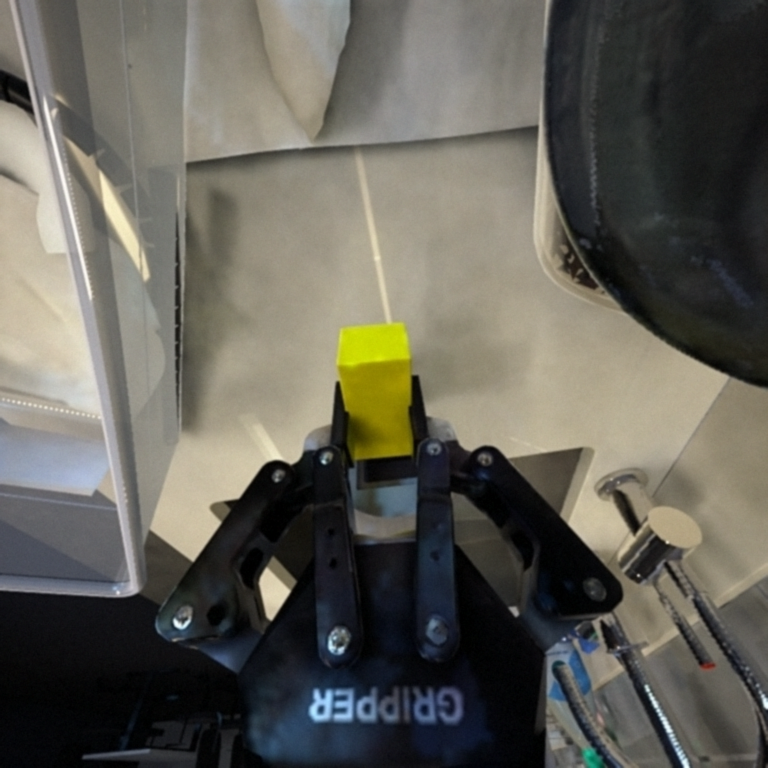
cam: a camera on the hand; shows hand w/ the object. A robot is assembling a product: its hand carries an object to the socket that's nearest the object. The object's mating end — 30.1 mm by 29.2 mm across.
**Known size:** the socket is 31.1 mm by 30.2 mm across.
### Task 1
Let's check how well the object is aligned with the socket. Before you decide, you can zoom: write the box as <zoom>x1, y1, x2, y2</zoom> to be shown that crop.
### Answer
<zoom>300, 320, 500, 520</zoom>
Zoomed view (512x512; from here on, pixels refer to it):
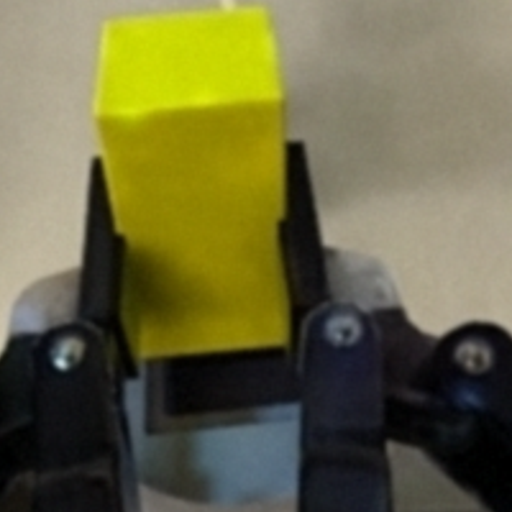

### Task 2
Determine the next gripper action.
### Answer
Move the object 3.9 mm right and 5.9 mm to the near side. Then guide it straight in.

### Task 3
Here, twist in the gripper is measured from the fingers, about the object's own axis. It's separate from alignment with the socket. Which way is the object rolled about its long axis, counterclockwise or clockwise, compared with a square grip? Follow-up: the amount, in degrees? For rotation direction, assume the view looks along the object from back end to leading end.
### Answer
counterclockwise, 1°
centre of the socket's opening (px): (233, 349)
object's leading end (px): (210, 298)
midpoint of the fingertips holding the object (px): (200, 179)
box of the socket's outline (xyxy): [160, 289, 316, 417]
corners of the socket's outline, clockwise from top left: (160, 303), (294, 289), (316, 401), (163, 417)
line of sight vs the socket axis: 38°
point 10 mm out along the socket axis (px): (231, 318)
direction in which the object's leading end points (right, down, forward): [0.07, 0.77, 0.64]
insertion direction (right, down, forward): [0.07, 0.77, 0.64]
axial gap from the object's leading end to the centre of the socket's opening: 10.3 mm
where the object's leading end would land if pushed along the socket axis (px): (213, 329)
